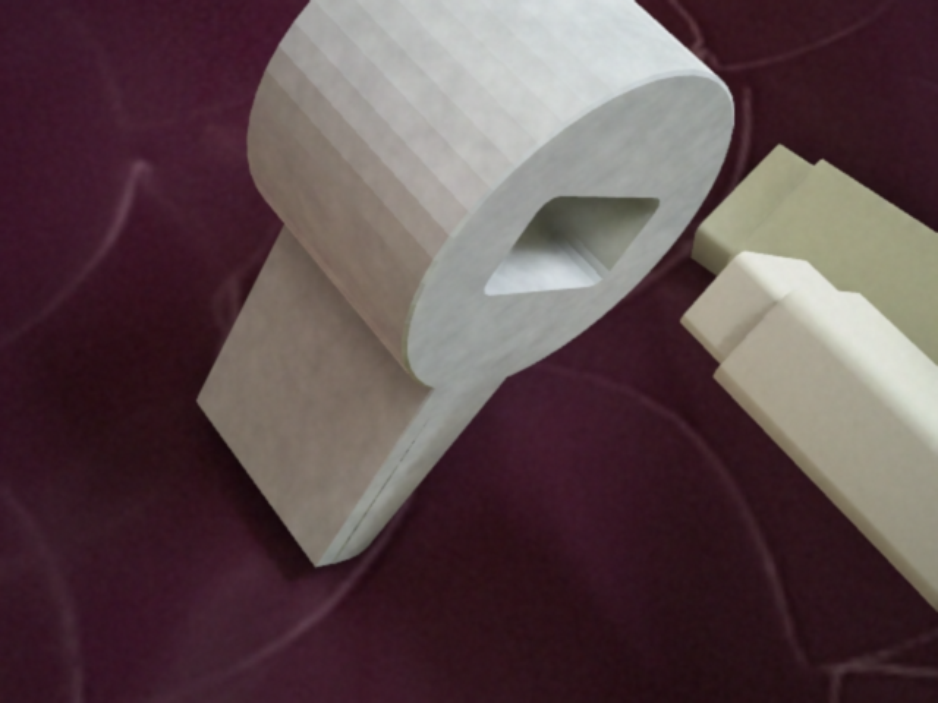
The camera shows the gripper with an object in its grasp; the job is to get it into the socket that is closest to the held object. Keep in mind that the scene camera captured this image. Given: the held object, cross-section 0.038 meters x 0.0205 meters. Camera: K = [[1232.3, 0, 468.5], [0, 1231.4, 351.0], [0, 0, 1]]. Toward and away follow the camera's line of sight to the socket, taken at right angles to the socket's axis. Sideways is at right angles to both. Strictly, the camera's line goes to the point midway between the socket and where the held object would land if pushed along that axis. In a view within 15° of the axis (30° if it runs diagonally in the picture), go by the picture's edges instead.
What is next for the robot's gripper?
Roll the object 6° counterclockwise, as seen from its rear end. Shift the object 16.0 mm left. Then slide it straight in.
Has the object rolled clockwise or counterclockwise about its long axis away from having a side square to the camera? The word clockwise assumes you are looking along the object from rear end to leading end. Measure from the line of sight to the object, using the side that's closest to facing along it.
counterclockwise
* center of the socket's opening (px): (575, 245)
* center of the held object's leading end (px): (746, 290)
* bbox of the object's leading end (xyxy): [676, 250, 810, 325]
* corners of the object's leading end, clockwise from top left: (740, 250), (810, 261), (751, 325), (676, 323)
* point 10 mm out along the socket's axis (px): (610, 281)
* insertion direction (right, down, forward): [-0.60, -0.70, 0.39]
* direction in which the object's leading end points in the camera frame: [-0.60, -0.70, 0.40]
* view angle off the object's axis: 73°
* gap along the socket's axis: 28.9 mm
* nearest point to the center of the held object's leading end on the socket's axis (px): (679, 353)
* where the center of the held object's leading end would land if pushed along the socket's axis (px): (639, 184)
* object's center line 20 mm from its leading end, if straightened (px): (827, 371)
